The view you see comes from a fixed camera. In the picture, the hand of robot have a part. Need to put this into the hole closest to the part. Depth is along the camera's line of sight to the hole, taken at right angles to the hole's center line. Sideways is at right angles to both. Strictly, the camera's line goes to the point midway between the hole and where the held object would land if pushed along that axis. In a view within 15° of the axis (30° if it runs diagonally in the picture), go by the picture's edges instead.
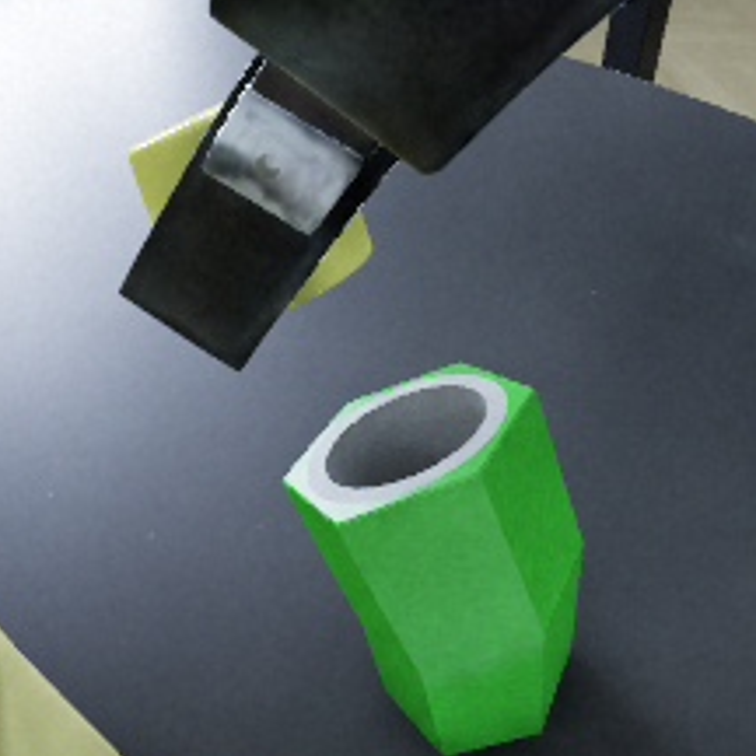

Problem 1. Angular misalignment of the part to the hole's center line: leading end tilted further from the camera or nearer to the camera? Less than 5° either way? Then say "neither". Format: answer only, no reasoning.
neither
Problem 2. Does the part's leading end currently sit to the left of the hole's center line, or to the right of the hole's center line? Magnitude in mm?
9.6 mm left
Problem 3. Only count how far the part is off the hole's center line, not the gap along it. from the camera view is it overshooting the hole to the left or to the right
to the left
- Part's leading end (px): [282, 284]
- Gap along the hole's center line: 34.3 mm
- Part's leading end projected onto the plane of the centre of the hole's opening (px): [357, 461]
